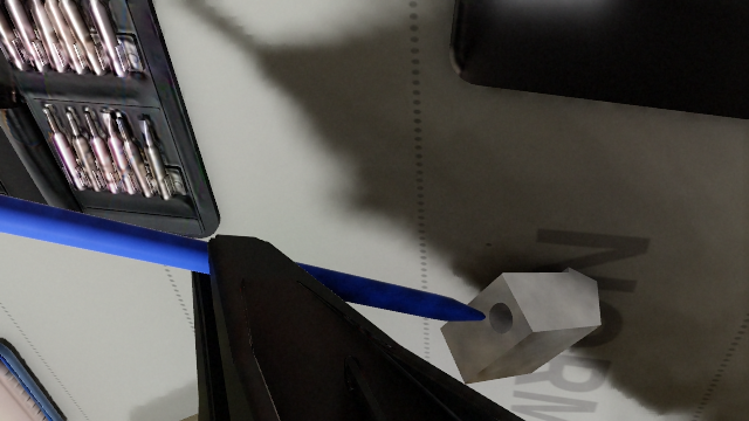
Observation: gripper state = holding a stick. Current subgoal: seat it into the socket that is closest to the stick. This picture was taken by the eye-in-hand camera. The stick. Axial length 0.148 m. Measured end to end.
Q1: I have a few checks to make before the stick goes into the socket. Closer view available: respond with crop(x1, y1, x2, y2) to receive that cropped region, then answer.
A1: crop(380, 240, 540, 400)
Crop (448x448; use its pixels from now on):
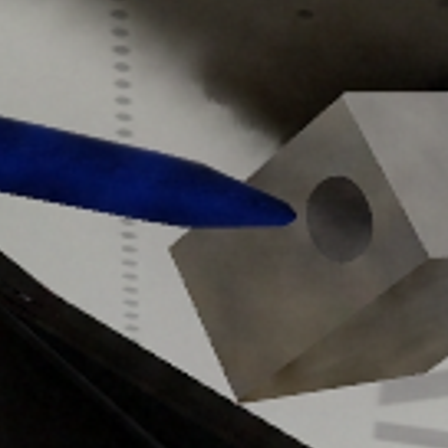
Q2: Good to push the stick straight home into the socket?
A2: No. Tilt the stick's back end 12.0° toward the bottom of the picture and 4.4° to the near side, pivoting on its leading end. Move the stick 2 mm to the near side. Then slide it straight in.
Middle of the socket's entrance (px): [338, 219]
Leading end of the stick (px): [292, 216]
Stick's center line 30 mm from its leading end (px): [28, 160]
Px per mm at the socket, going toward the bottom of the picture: 10.7
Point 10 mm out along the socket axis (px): [265, 224]
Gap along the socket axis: 5 mm
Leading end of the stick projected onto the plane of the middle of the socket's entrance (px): [325, 213]
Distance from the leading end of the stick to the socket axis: 2 mm
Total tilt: 12.8°
